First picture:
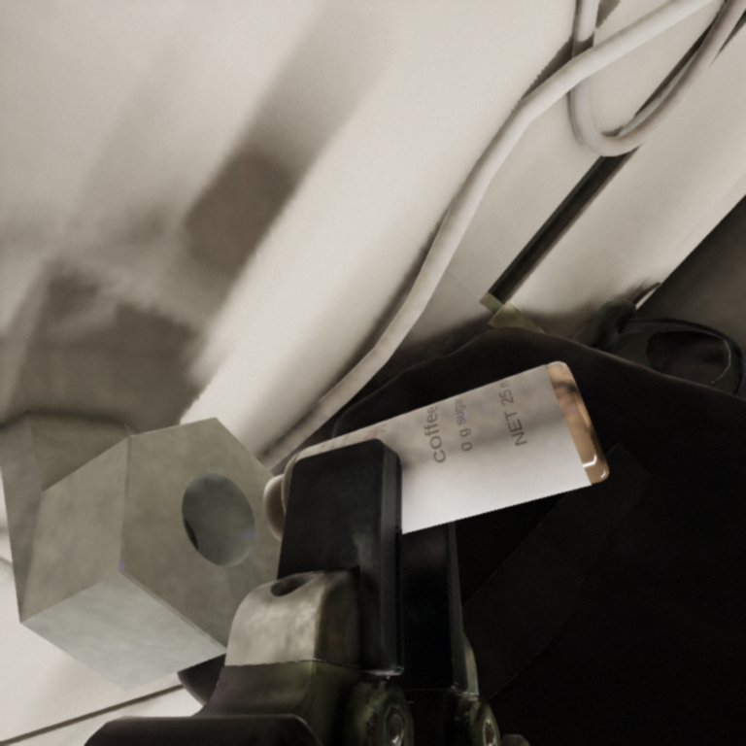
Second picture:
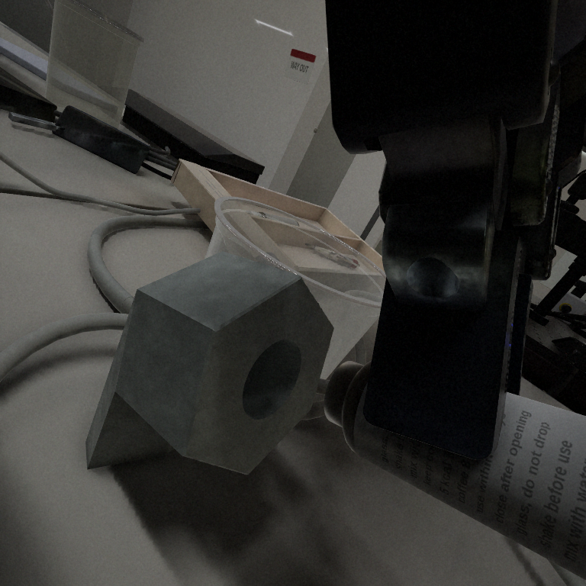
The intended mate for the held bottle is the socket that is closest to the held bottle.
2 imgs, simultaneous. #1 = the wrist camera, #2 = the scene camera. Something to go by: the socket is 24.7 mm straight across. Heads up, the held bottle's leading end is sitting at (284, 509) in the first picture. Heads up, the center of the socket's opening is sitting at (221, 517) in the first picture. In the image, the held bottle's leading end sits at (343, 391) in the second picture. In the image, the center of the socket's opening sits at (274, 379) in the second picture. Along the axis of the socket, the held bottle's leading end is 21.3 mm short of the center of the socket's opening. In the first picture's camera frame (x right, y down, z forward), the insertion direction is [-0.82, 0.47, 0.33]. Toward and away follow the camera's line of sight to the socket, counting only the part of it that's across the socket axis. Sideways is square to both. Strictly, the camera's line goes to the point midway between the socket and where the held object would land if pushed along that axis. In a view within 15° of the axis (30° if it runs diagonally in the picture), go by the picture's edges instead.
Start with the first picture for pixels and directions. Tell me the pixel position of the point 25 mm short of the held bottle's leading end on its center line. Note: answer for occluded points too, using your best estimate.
(377, 481)
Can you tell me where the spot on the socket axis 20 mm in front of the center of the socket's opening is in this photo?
(279, 487)
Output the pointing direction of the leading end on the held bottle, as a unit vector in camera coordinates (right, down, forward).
[-0.88, 0.34, 0.33]
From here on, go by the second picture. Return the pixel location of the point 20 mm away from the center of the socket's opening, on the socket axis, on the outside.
(330, 412)
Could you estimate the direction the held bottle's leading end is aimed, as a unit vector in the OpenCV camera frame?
[-0.73, -0.16, 0.66]
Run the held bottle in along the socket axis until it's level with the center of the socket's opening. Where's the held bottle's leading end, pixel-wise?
(281, 359)
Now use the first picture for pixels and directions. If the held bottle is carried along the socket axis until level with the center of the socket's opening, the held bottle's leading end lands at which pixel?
(220, 541)
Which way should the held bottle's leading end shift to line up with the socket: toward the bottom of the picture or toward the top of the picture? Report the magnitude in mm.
5.2 mm up
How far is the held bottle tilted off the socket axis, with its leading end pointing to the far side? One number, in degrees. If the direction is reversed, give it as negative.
-1
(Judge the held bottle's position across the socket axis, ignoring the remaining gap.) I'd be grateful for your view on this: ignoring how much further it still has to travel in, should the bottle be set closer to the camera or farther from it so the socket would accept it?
farther
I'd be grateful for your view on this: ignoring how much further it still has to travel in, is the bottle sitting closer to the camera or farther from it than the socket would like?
closer
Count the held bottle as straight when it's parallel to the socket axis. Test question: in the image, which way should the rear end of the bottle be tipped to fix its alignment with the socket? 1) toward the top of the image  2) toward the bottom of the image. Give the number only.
1
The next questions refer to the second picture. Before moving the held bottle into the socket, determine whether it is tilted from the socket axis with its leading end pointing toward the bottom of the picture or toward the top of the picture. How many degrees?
4° down
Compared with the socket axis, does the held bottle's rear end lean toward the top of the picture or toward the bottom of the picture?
up
